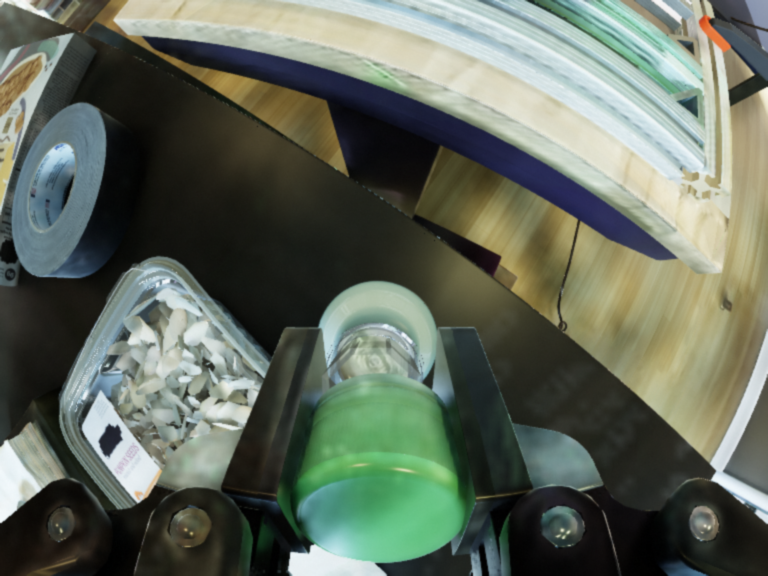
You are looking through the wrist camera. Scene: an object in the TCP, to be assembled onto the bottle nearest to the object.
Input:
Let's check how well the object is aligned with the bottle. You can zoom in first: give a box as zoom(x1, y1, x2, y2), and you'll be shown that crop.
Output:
zoom(240, 316, 500, 576)
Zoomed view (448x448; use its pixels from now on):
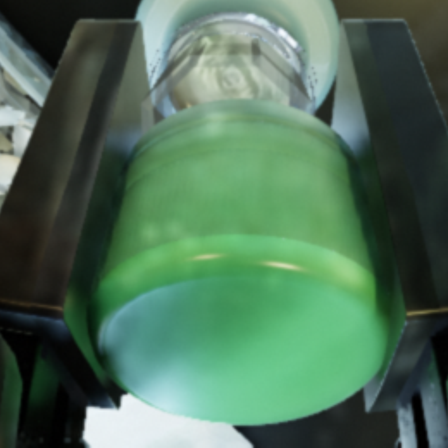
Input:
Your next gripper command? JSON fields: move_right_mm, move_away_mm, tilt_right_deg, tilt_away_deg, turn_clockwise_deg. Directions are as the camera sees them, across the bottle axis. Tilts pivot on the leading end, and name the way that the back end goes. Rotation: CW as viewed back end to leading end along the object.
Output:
{"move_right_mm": -2.0, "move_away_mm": -4.8, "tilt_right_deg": -1, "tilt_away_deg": -15, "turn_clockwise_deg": 0}
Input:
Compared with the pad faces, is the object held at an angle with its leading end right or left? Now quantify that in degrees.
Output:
0°
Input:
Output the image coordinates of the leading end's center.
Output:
(241, 202)
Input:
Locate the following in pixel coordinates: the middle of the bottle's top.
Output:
(226, 137)
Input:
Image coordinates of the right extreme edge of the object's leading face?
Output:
(363, 203)
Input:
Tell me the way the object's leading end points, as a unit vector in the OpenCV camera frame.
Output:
[0.00, -0.25, 0.97]
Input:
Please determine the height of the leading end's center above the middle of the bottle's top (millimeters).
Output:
7.2 mm
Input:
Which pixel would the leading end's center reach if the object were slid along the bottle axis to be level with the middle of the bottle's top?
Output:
(242, 176)
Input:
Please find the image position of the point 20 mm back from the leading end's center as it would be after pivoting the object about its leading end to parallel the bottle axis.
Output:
(240, 310)
